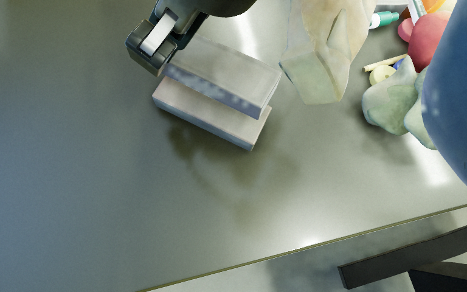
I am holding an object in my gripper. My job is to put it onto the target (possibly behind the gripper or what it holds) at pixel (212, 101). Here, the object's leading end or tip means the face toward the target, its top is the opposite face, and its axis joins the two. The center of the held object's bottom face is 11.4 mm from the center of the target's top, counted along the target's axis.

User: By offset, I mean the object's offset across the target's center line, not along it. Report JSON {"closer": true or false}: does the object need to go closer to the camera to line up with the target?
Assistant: {"closer": true}

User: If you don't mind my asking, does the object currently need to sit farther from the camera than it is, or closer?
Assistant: closer

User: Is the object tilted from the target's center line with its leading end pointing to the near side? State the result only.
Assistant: Yes

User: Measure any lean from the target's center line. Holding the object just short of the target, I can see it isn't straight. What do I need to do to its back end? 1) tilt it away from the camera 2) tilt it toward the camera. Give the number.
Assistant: 2

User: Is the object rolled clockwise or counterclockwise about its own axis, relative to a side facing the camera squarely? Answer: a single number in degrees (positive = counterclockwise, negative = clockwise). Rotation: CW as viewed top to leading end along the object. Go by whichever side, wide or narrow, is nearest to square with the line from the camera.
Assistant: -31

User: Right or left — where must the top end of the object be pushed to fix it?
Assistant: It must be pushed to the right.

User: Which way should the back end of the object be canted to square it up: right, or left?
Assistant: It should be canted right.

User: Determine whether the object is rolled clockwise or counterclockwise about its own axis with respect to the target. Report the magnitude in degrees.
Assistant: 3 degrees clockwise

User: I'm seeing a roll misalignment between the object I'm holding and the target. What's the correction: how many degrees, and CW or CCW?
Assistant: 3° CCW

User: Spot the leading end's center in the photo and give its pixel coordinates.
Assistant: (213, 77)

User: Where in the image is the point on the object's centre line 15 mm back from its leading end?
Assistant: (213, 69)

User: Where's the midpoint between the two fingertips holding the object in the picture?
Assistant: (164, 50)

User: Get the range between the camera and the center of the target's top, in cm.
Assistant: 29.3 cm

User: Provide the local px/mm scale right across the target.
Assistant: 0.9

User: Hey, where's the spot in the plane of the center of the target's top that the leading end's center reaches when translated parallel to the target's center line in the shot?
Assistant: (213, 83)
